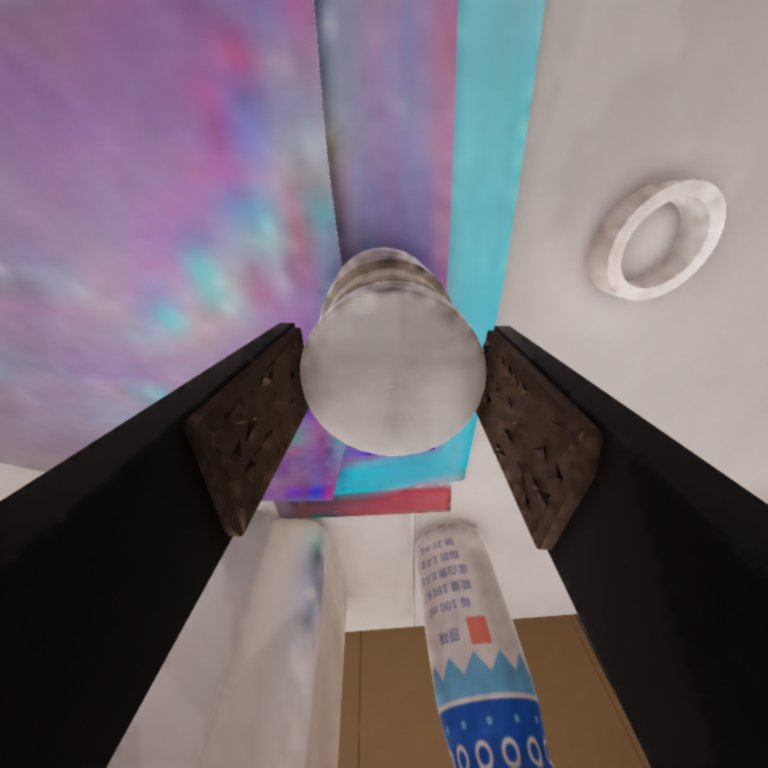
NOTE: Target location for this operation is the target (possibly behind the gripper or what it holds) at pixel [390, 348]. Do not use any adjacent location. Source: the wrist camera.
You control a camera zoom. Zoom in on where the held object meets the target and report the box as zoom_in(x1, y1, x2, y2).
zoom_in(240, 200, 520, 480)
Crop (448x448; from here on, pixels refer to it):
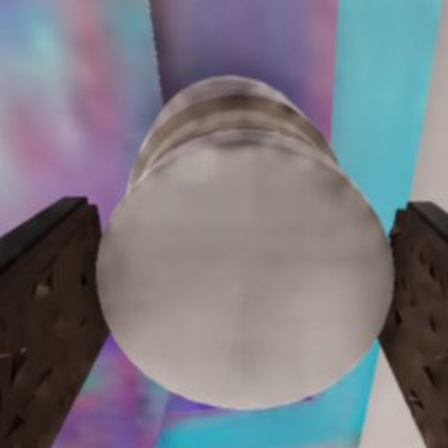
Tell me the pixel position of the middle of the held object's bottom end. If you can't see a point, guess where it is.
(244, 261)
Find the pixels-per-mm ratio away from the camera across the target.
4.4
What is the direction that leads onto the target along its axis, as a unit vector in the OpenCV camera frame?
[-0.05, -0.53, 0.85]
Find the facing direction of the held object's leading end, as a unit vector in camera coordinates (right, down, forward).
[0.04, -0.47, 0.88]
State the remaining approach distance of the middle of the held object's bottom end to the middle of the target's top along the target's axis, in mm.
6.7 mm
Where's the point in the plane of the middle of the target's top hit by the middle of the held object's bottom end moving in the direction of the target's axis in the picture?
(241, 246)
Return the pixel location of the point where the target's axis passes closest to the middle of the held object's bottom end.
(242, 251)
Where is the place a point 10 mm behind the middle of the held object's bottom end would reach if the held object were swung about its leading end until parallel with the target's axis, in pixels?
(248, 287)
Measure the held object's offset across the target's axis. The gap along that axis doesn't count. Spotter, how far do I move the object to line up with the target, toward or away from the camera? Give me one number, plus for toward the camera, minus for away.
+2.2 mm
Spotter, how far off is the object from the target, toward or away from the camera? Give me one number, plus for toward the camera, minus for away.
-2.2 mm
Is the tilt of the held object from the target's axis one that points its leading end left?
No
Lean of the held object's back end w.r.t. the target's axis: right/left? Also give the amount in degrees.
4.5° left
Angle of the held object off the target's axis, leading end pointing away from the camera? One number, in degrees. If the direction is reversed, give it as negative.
4.5
